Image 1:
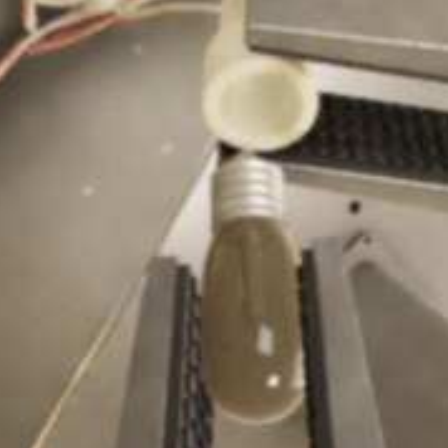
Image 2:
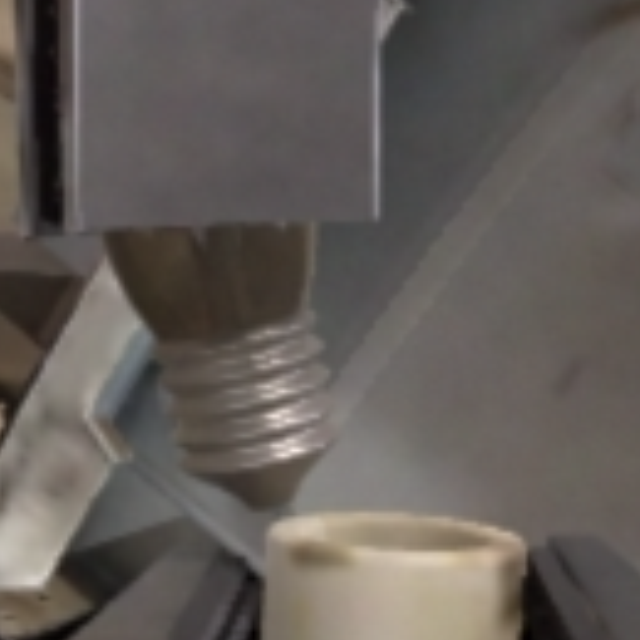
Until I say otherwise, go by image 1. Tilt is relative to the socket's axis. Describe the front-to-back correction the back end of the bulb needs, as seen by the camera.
Leaning toward the camera
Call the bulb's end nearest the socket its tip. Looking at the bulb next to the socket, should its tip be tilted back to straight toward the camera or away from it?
Its tip should be tilted back away from the camera.
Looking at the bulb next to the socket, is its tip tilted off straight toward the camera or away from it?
Its tip is tilted off toward the camera.
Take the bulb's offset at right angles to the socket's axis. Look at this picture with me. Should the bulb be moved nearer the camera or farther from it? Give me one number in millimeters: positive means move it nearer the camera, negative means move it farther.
+10.0 mm
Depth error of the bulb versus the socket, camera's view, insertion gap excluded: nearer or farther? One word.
farther
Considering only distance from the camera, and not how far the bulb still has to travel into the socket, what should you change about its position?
Move it closer to the camera
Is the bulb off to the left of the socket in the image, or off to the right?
It's off to the left.
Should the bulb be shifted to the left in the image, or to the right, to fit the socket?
It should be shifted to the right.
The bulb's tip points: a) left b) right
a
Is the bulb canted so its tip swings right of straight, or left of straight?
Left
